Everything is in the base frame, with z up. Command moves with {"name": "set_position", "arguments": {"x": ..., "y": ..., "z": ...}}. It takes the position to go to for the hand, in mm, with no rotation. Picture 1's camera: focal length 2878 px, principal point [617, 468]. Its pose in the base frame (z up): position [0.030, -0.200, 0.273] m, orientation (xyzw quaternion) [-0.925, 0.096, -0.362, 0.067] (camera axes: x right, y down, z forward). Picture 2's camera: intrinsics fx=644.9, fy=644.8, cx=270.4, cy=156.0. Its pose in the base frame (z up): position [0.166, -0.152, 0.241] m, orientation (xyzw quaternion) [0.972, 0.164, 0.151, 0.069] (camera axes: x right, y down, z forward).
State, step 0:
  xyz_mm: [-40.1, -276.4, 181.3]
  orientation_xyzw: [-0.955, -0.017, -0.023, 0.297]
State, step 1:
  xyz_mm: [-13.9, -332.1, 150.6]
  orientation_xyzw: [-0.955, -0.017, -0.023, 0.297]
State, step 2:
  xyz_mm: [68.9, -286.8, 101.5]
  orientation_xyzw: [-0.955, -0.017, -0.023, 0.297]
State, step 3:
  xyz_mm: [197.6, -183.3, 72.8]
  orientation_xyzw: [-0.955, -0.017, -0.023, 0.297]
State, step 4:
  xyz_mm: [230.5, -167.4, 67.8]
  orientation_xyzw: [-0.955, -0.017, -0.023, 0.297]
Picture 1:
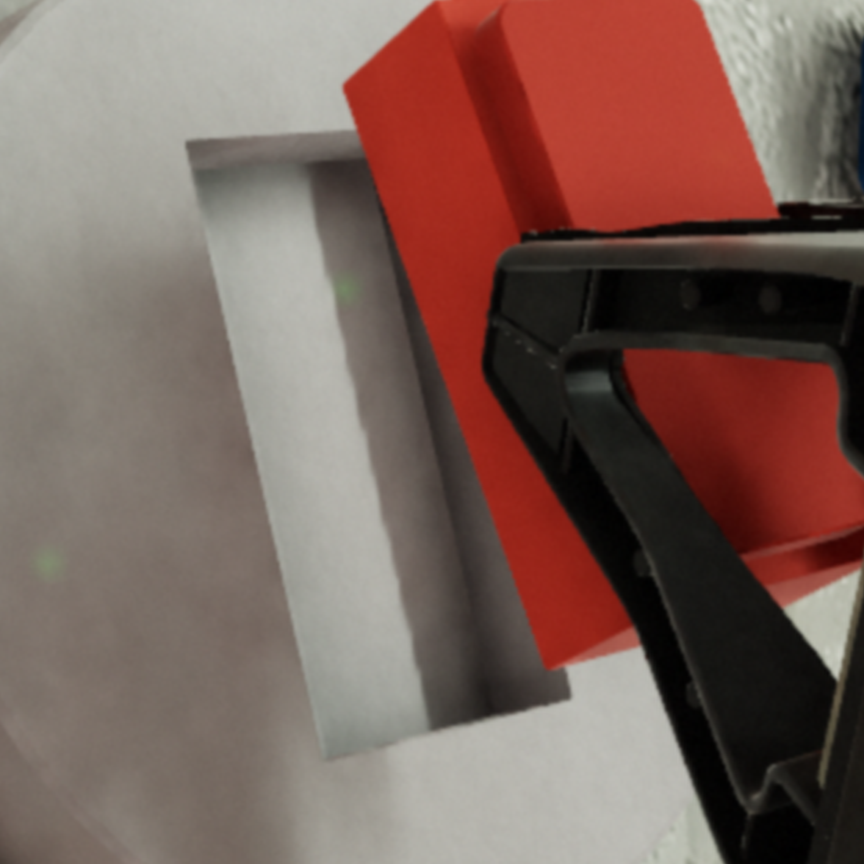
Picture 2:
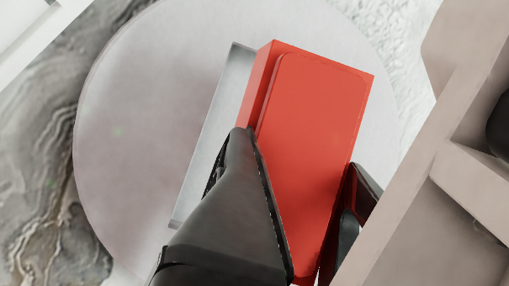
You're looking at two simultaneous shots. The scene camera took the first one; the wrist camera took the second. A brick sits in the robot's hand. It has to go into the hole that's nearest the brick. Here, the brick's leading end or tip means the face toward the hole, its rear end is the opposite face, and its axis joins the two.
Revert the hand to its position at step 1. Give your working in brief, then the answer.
Now at [230.5, -167.4, 67.8]
Move by [-244.4, -164.7, 82.8]
x: 230.5 - 244.4 = -13.9
y: -167.4 - 164.7 = -332.1
z: 67.8 + 82.8 = 150.6
Answer: {"name": "set_position", "arguments": {"x": -13.9, "y": -332.1, "z": 150.6}}

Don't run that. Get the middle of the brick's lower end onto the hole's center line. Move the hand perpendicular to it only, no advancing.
{"name": "set_position", "arguments": {"x": 229.5, "y": -169.3, "z": 67.8}}

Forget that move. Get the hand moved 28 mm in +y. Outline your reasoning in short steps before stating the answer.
Now at [230.5, -167.4, 67.8]
Move by [0.0, 28.0, 0.0]
x: 230.5 + 0.0 = 230.5
y: -167.4 + 28.0 = -139.4
z: 67.8 + 0.0 = 67.8
Answer: {"name": "set_position", "arguments": {"x": 230.5, "y": -139.4, "z": 67.8}}
